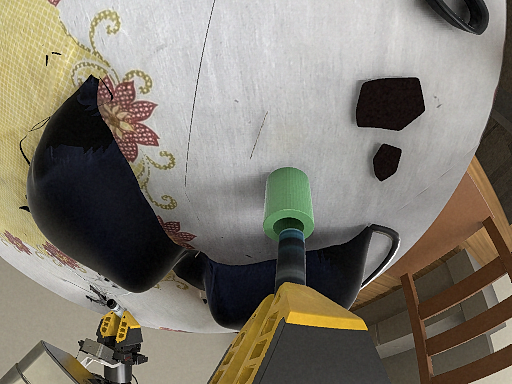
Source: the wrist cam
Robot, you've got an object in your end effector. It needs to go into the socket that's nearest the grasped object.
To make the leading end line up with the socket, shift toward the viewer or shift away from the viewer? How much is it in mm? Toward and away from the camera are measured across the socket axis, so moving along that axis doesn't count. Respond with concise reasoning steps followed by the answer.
Leading end at [291, 236], socket at [288, 227]
Gap along the axis ≈ 2.2 mm
Pushed straight in, it lands at [291, 233]
Its miss has a component of 5.4 px away from the viewer
Scale that way ≈ 1.08 px/mm
Offset = 5.4 / 1.08 = 5.0 mm
Answer: 5.0 mm toward

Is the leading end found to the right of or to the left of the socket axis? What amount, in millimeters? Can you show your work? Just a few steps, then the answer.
Leading end at [291, 236], socket at [288, 227]
Gap along the axis ≈ 2.2 mm
Pushed straight in, it lands at [291, 233]
Its miss has a component of 2.9 px to the right
Scale that way ≈ 1.7 px/mm
Offset = 2.9 / 1.7 = 1.7 mm
Answer: 1.7 mm right

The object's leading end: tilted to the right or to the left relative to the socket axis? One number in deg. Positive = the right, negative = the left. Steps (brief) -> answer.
Leading end at [291, 236]
20 mm back along its center line: [291, 265]
If it were straight, that would be at [292, 264]
The difference has a component of 0.9 px to the left
At about 1.85 px/mm, that's 0.9 / 1.85 = 0.5 mm
Its tail end leans asin(0.5 / 20) = 1° that way, so its leading end points to the right
Answer: +1

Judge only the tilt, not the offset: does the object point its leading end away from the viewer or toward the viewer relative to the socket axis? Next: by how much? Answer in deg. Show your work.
If it were straight, the object would be seen about 52° from end-on
It's seen about 52° from end-on
Its tail end leans 52 - 52 = 0°
Answer: 0°

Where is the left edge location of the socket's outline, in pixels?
[272, 228]

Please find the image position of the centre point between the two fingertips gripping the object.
[285, 291]

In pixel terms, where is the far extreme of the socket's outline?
[288, 237]

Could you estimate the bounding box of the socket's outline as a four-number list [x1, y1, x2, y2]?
[272, 217, 304, 237]

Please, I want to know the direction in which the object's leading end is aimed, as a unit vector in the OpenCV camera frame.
[0.10, -0.67, 0.73]

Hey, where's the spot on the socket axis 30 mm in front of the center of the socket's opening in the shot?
[288, 272]
